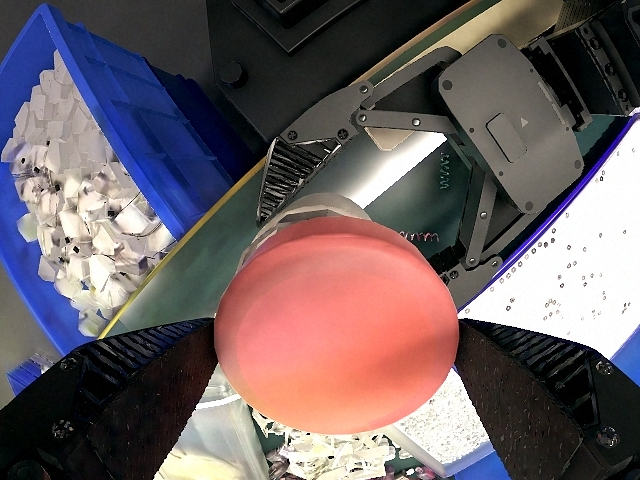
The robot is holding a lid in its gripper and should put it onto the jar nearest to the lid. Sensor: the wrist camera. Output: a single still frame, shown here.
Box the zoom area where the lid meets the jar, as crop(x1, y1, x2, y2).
crop(120, 90, 500, 470)
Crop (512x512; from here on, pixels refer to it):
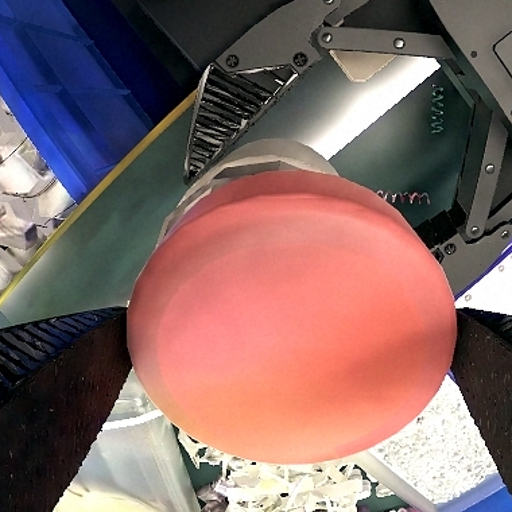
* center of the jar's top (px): [262, 289]
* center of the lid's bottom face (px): [291, 307]
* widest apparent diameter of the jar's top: 230 px
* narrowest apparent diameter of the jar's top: 207 px
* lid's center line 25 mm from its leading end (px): [291, 362]
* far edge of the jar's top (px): [255, 382]
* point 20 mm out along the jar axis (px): [257, 321]

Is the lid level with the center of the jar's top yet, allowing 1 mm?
no
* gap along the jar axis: 10.8 mm
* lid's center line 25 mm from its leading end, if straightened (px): [290, 357]
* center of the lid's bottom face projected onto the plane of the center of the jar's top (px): [292, 291]

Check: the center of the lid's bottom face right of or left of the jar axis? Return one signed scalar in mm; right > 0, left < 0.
+8.9

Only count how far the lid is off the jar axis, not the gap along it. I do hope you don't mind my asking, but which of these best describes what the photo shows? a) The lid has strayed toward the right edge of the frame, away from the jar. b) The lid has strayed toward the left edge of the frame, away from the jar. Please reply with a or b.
a

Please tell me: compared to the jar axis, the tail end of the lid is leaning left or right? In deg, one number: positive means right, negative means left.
+1

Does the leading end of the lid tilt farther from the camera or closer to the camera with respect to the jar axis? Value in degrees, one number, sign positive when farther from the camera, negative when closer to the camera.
-3

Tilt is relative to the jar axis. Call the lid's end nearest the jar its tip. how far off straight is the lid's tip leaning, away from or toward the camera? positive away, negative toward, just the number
-3°
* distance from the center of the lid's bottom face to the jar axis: 8.9 mm
